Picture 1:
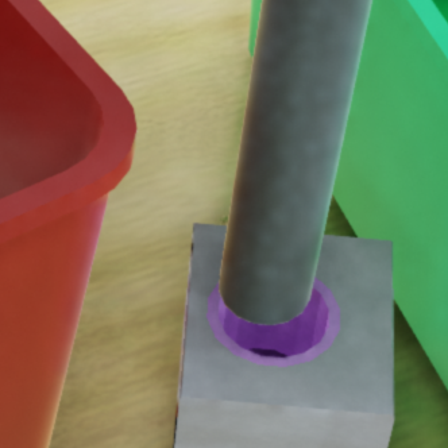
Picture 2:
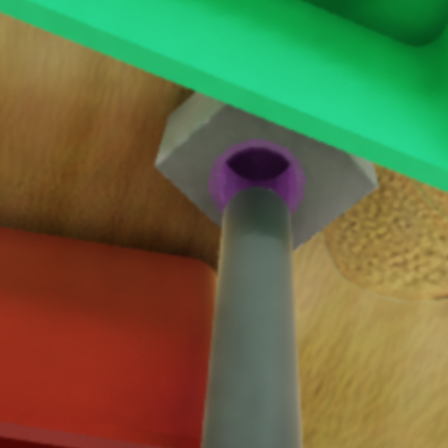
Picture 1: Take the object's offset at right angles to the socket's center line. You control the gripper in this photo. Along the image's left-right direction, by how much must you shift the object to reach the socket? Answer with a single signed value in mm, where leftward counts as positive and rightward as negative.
-2.3 mm

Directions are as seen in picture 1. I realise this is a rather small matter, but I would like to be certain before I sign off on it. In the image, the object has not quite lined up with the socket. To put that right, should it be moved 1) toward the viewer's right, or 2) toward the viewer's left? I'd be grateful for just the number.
1

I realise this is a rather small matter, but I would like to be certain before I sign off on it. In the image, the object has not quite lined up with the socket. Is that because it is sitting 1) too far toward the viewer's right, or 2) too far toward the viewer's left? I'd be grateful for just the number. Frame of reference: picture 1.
2

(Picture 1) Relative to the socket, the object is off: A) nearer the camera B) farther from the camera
A

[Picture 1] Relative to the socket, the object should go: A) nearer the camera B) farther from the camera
B
